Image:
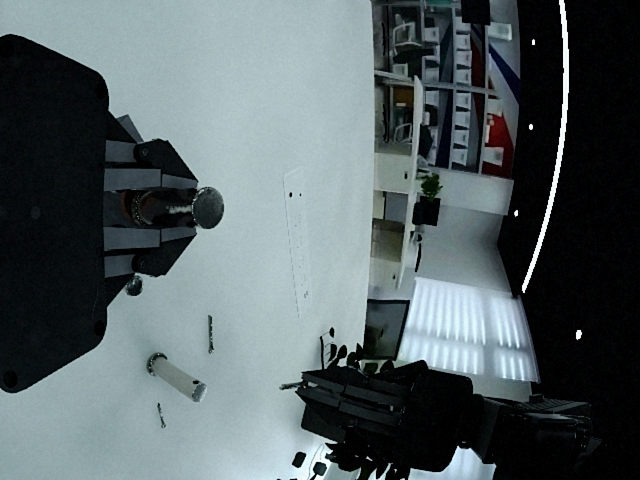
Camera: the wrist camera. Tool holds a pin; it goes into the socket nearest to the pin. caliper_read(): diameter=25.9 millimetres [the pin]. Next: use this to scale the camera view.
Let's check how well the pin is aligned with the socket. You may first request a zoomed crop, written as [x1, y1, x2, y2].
[70, 120, 250, 300]
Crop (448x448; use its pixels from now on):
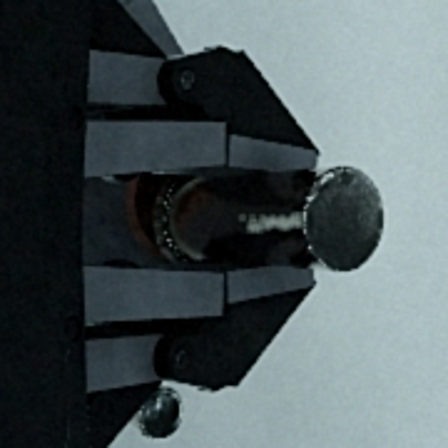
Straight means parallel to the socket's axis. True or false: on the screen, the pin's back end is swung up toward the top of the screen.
True
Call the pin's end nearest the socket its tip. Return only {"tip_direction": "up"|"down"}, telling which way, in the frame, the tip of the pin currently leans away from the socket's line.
{"tip_direction": "down"}
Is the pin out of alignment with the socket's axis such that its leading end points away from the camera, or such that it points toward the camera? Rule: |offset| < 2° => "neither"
away
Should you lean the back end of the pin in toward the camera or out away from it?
away
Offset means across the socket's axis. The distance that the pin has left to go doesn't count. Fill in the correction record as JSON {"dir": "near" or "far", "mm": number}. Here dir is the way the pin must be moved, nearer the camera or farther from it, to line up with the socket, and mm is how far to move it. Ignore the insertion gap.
{"dir": "near", "mm": 3.5}
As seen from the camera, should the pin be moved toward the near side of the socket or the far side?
near
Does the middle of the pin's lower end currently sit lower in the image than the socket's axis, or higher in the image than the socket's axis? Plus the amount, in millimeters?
4.7 mm lower
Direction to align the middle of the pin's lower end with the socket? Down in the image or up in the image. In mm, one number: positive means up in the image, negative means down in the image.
4.7
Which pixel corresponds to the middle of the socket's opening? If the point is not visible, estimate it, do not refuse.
[179, 197]
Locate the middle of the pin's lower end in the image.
[194, 218]
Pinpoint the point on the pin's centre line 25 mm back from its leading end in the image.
[241, 218]
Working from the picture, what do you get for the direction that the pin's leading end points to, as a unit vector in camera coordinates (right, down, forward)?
[-0.87, -0.09, 0.48]
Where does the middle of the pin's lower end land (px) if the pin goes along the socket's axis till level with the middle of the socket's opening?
[187, 216]
